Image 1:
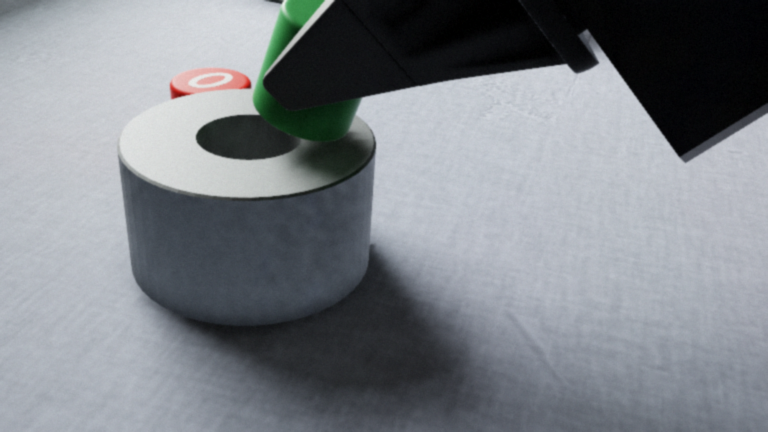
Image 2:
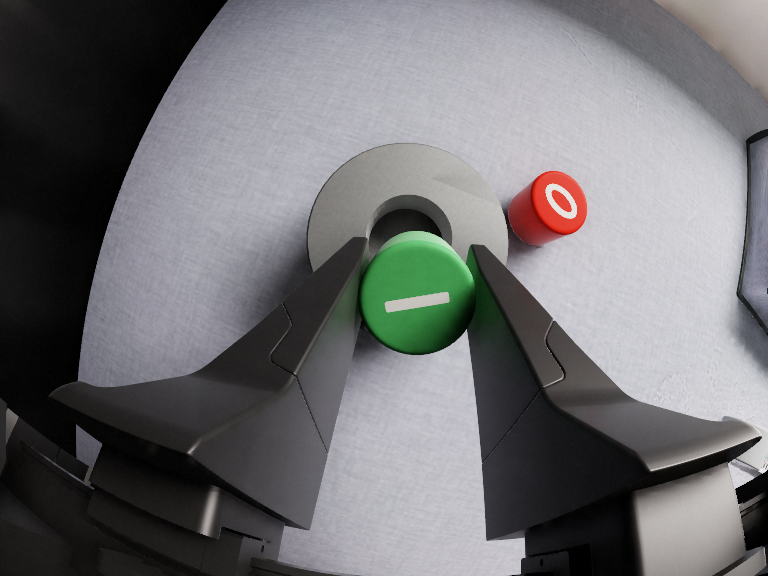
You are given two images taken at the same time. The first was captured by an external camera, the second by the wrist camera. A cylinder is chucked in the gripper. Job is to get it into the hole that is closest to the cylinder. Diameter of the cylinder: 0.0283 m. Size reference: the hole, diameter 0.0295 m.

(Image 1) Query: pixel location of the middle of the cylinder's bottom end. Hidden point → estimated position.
[300, 114]
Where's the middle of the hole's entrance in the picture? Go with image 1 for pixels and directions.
[249, 135]
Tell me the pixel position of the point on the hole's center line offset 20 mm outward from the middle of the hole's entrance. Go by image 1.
[248, 68]
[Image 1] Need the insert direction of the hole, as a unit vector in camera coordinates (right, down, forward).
[-0.06, 0.86, 0.51]
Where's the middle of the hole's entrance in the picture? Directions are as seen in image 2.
[409, 235]
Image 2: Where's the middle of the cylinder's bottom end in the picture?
[416, 275]
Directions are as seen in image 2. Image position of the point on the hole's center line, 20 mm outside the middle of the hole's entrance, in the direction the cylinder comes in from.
[415, 221]
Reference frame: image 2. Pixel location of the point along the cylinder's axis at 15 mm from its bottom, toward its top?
[416, 287]
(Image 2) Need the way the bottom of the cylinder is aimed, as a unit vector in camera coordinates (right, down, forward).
[0.08, -0.25, 0.97]
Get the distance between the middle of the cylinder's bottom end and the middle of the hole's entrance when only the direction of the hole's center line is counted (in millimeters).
6.5
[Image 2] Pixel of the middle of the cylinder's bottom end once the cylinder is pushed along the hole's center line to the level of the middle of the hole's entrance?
[414, 277]
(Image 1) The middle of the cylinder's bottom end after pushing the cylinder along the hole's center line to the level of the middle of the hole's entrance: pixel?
[300, 135]
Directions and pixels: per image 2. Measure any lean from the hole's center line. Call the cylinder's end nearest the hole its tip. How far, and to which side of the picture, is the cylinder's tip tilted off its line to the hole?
5° to the right
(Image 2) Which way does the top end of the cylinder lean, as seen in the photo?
Left
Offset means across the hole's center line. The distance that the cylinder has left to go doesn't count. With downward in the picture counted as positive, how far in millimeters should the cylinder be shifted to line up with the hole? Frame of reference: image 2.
-14.1 mm
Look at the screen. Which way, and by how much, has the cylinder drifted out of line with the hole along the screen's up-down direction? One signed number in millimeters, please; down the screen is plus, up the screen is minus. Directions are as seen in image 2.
+14.1 mm
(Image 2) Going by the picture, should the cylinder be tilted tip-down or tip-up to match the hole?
tip-down
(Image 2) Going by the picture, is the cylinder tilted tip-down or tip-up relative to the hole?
tip-up
